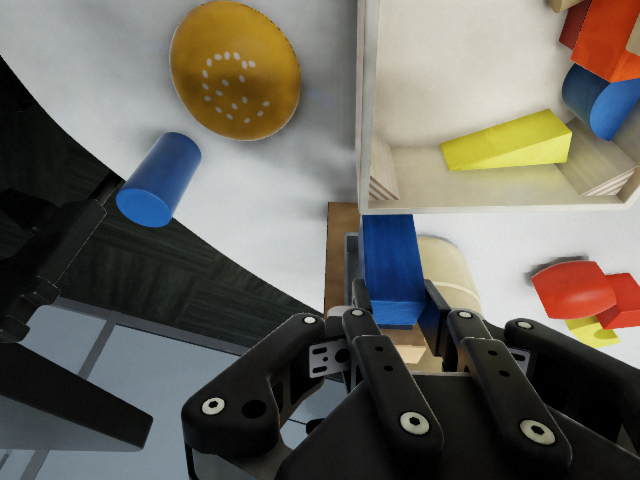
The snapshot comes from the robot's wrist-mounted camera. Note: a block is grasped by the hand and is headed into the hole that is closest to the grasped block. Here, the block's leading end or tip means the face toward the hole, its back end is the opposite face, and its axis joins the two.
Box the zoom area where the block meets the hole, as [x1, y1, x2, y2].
[300, 180, 490, 370]
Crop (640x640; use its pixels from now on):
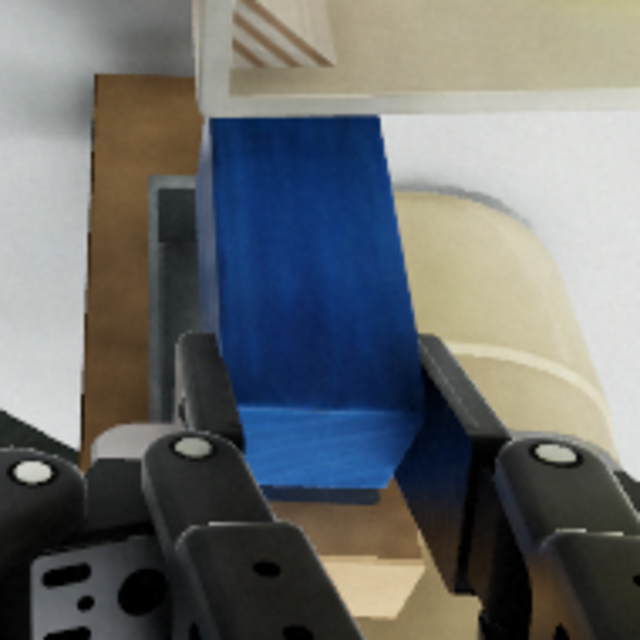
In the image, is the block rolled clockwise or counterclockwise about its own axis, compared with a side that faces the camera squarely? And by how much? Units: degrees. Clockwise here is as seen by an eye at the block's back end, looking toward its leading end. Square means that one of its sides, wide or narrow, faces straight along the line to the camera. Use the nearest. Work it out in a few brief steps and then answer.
Across its leading end, its midline runs from (200, 321) to (364, 325)
Square to the camera, that would run from (203, 299) to (363, 349)
So it's rolled about 19° counterclockwise
=> 19° counterclockwise
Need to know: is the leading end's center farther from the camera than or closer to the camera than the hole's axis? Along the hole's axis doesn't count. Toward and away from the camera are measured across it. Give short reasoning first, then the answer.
Leading end at (281, 323), hole at (249, 319)
Gap along the axis ≈ 4.2 mm
Pushed straight in, it lands at (278, 337)
Its miss has a component of 10.7 px closer to the camera
Scale that way ≈ 4.4 px/mm
Offset = 10.7 / 4.4 = 2.4 mm
=> Closer
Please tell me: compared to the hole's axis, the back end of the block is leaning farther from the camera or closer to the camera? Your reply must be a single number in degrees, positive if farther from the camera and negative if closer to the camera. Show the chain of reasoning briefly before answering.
If it were straight, the block would be seen about 38° from end-on
It's seen about 31° from end-on
Its back end leans 38 - 31 = 7° closer to the camera, so its leading end points farther from the camera
=> -7
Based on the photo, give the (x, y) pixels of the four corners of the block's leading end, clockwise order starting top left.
(194, 185), (344, 188), (387, 491), (206, 485)
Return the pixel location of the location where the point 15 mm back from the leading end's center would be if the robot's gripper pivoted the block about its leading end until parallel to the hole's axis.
(296, 270)
